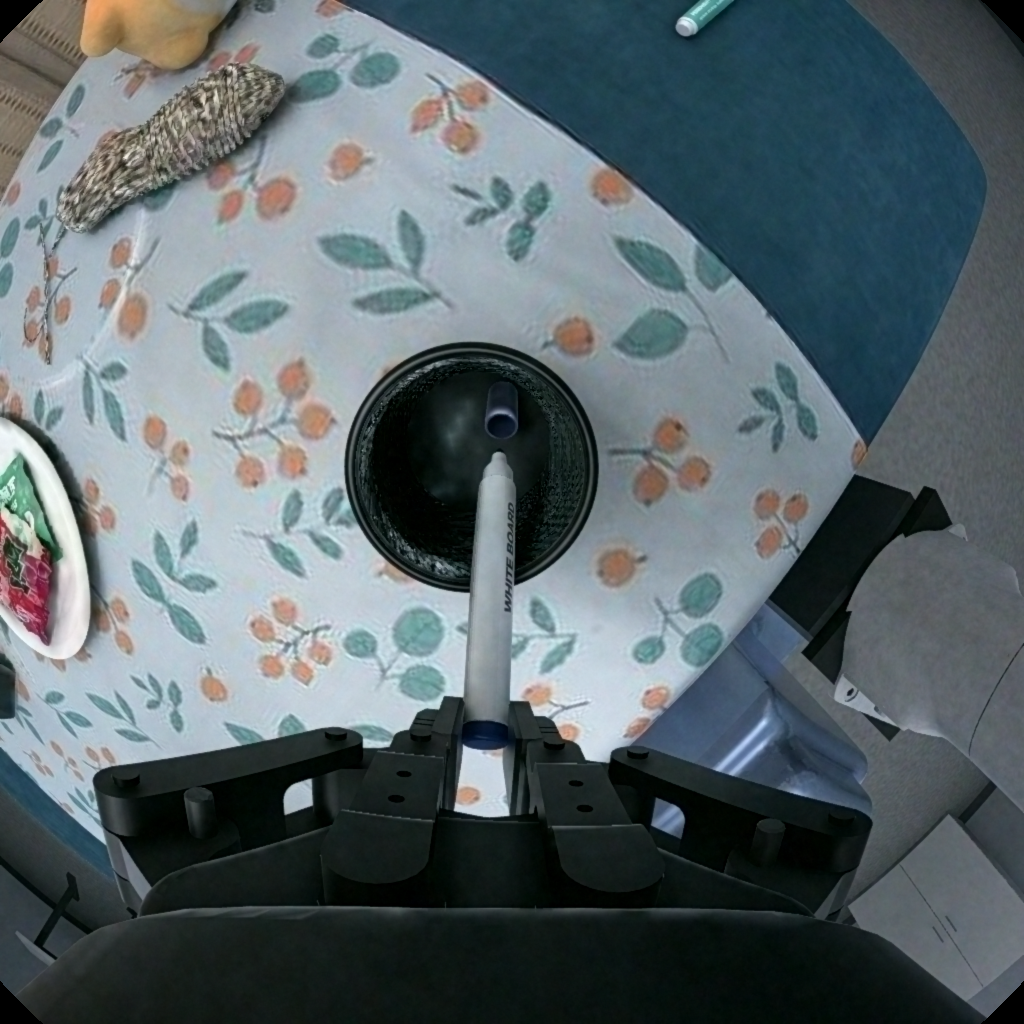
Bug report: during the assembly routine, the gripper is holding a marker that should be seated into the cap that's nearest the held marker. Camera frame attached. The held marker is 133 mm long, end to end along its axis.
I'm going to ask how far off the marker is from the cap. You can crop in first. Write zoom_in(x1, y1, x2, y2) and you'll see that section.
zoom_in(440, 380, 570, 510)
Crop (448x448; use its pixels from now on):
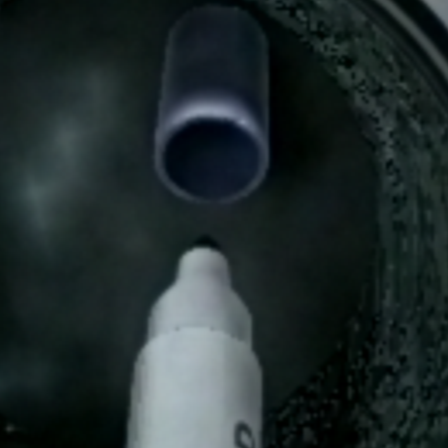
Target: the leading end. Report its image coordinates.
(205, 238)
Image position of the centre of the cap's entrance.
(211, 160)
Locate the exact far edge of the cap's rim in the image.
(209, 199)
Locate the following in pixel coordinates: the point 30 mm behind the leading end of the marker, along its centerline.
(196, 396)
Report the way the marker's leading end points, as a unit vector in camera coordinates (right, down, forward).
[0.02, -0.72, 0.69]
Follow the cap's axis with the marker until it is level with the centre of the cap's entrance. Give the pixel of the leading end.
(208, 170)
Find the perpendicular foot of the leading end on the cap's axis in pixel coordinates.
(207, 228)
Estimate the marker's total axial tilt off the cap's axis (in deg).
0°
